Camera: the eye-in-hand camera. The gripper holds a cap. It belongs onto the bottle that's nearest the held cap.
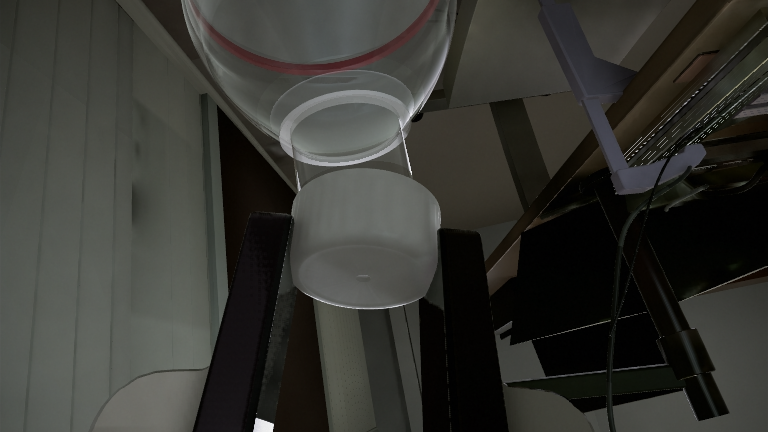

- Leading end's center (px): (366,217)
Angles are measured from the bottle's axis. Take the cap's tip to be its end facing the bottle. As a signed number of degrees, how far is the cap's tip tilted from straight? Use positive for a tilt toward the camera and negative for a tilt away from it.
-15.2°
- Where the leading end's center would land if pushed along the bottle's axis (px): (348,117)
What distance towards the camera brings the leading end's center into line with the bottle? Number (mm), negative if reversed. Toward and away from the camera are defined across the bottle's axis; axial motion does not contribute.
-7
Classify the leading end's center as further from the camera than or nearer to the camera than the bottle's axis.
Nearer
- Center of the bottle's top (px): (346,135)
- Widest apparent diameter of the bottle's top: 135 px
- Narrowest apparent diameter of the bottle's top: 70 px
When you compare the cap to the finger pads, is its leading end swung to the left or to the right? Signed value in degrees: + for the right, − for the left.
-0.2
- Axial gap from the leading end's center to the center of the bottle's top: 22 mm
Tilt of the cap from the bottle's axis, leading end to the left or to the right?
Right
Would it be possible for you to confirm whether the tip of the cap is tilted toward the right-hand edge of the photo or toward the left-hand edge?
It is tilted toward the right-hand edge.
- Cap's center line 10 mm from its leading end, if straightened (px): (375,268)
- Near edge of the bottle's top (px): (339,96)
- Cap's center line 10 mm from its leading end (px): (364,263)
